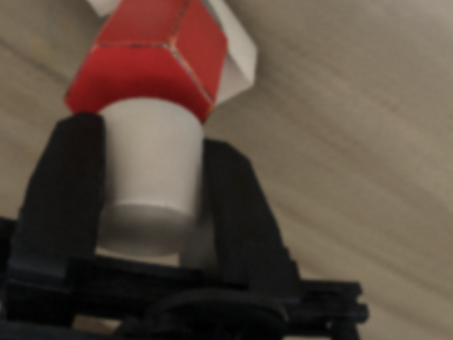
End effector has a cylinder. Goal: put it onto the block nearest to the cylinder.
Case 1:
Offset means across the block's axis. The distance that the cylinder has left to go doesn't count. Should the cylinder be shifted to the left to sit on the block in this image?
Yes
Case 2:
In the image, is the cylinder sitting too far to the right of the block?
Yes
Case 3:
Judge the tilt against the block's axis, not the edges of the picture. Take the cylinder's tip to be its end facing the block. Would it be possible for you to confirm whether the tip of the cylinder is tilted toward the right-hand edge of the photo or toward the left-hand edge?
It is tilted toward the left-hand edge.
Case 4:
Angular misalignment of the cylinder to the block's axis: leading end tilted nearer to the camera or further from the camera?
Nearer
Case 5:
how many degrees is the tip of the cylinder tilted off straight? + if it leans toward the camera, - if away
+16.8°
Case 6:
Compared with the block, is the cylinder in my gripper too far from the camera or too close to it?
It's too far from the camera.
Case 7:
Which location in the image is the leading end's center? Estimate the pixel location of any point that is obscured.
(147, 130)
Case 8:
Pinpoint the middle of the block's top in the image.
(136, 104)
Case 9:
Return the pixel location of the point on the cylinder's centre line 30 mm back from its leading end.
(140, 230)
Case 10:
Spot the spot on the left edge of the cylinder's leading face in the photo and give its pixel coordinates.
(92, 120)
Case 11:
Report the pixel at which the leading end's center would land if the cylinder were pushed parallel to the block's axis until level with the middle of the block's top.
(152, 117)
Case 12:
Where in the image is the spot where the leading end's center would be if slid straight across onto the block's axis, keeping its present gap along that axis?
(130, 118)
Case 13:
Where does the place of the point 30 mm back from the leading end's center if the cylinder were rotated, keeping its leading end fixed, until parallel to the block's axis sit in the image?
(120, 201)
